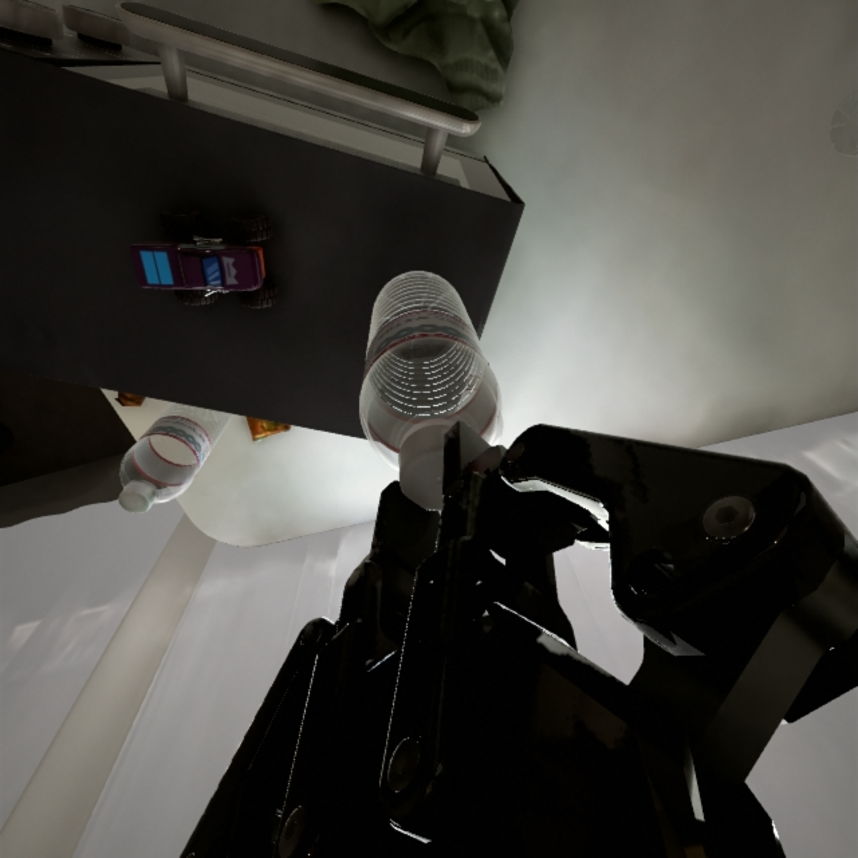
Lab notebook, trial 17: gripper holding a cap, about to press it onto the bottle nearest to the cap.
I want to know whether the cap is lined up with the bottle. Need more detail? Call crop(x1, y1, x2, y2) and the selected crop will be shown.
crop(350, 360, 530, 540)
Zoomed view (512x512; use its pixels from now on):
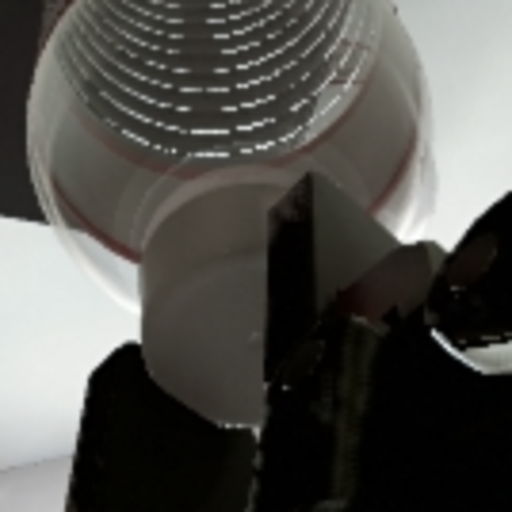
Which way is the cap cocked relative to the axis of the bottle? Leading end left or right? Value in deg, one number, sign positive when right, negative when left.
0
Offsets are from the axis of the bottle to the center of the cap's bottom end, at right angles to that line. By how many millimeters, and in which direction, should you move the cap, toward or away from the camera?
7.1 mm away from the camera
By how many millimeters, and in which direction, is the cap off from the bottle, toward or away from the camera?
7.1 mm toward the camera
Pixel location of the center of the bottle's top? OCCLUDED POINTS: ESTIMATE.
(247,261)
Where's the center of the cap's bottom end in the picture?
(249,280)
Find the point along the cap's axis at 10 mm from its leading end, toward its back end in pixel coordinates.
(255,327)
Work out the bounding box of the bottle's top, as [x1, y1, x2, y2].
[141, 169, 351, 346]
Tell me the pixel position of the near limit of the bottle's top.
(236,169)
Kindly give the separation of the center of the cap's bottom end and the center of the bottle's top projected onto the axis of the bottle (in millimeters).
14.9
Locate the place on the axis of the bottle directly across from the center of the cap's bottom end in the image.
(255,326)
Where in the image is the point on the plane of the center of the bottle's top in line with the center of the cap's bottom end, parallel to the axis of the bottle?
(242,217)
